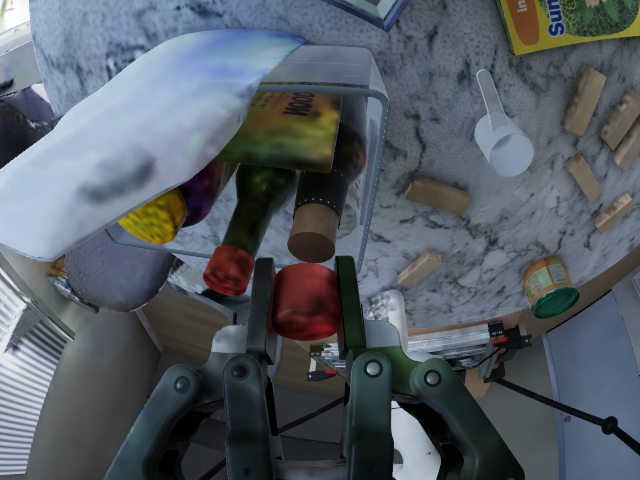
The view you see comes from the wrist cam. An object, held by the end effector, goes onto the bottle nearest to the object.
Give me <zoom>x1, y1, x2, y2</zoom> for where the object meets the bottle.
<zoom>260, 200, 400, 340</zoom>
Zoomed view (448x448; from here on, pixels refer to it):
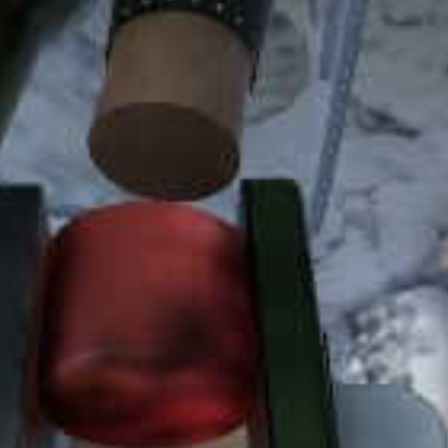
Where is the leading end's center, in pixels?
[147, 263]
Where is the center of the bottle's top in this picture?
[163, 155]
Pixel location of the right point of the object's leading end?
[249, 269]
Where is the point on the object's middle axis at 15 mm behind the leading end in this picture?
[148, 370]
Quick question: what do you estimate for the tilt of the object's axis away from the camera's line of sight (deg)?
55°
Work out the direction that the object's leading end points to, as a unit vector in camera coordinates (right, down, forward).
[-0.04, -0.73, 0.69]
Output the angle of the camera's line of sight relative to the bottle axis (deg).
50°
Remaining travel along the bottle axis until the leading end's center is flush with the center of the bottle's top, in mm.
17.6 mm
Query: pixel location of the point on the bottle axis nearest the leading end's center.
[142, 262]
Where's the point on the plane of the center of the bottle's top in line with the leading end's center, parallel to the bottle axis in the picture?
[167, 156]
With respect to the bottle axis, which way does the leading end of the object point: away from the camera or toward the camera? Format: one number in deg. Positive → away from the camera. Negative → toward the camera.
3
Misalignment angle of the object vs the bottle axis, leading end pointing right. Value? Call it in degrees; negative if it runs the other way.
-9
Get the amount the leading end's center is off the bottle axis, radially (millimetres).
0.6 mm
